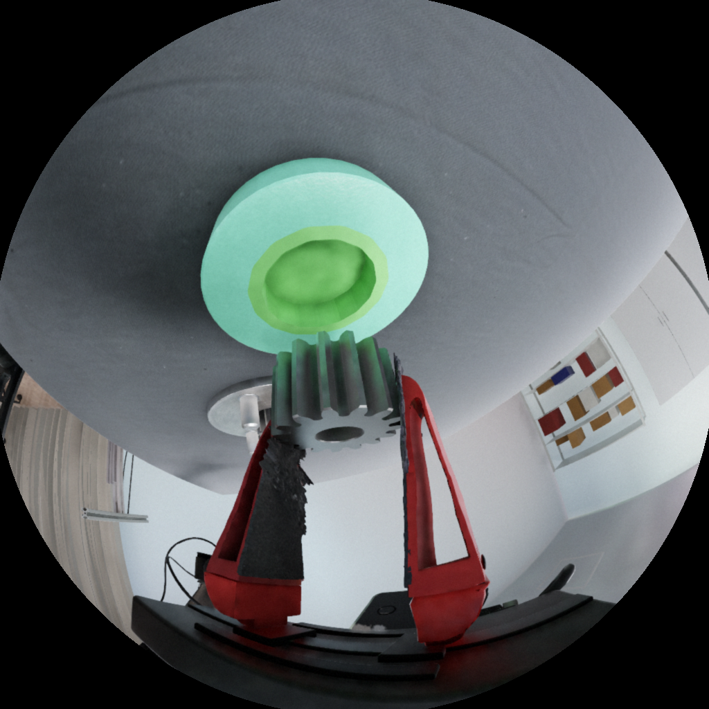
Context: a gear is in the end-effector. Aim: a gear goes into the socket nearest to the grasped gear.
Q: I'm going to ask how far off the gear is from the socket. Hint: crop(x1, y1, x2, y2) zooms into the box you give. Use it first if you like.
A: crop(170, 190, 470, 490)
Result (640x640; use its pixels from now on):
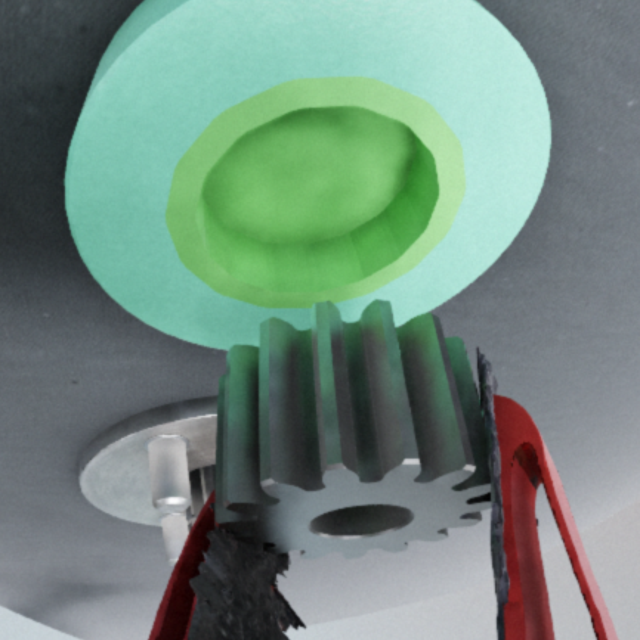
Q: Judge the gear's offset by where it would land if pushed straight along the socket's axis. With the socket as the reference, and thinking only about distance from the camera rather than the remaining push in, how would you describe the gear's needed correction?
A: Closer to the camera
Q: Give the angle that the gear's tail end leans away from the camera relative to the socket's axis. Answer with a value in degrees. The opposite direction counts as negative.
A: -5
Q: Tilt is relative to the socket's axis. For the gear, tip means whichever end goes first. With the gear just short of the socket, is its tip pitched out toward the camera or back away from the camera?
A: Back away from the camera
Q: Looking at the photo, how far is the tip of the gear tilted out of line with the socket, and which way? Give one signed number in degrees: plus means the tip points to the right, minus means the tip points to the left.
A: 7°
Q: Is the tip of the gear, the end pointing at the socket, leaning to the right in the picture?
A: Yes
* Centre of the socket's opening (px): x=321, y=212
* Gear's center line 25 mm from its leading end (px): x=361, y=521
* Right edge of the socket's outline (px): x=439, y=184
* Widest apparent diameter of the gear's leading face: 247 px
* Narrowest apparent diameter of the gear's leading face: 140 px
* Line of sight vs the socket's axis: 43°
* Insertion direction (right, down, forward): [-0.26, -0.82, 0.51]
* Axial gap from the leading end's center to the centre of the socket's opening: 29.7 mm
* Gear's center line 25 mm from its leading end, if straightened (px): x=382, y=520
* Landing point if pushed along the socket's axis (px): x=314, y=256
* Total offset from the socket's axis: 11.8 mm
